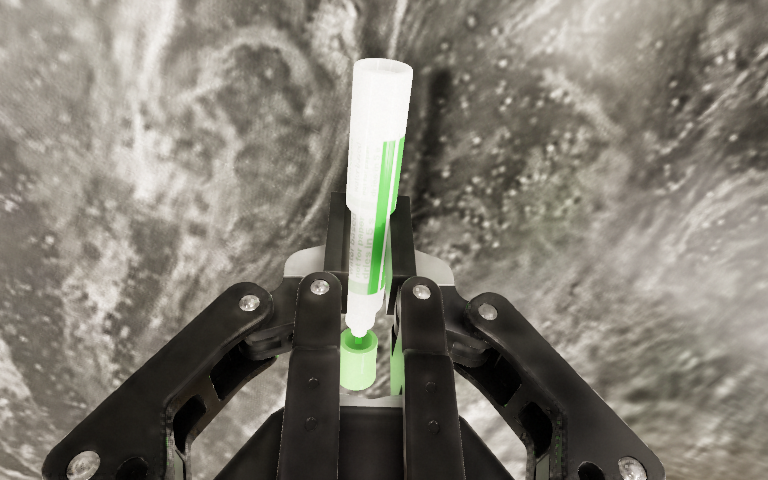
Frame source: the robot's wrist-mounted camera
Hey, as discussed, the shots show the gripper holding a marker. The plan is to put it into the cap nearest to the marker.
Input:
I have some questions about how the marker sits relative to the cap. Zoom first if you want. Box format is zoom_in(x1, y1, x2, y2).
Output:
zoom_in(300, 280, 410, 390)
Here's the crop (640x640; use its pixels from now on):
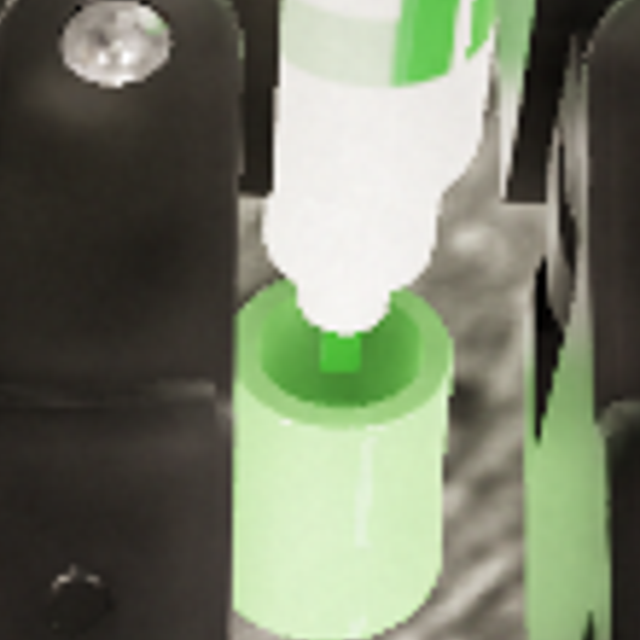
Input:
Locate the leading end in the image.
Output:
(338, 356)
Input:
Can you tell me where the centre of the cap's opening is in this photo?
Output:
(340, 346)
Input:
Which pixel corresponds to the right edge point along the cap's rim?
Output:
(425, 352)
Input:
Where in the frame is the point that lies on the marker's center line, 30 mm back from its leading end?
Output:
(366, 59)
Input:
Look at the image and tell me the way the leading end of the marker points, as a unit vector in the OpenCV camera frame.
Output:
[-0.10, 0.80, 0.59]
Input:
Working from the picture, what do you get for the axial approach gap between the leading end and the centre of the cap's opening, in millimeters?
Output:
1 mm
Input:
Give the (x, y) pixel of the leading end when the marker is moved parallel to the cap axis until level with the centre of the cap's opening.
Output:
(337, 370)
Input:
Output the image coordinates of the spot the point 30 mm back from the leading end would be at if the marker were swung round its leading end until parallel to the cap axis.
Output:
(364, 34)
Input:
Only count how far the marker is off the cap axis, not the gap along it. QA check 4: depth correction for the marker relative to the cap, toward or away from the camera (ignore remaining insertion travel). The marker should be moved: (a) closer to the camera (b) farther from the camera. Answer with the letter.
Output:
b
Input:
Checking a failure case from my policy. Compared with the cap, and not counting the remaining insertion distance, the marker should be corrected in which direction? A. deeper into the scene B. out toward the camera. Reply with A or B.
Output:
A
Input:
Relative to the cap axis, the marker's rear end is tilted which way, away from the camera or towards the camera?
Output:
towards
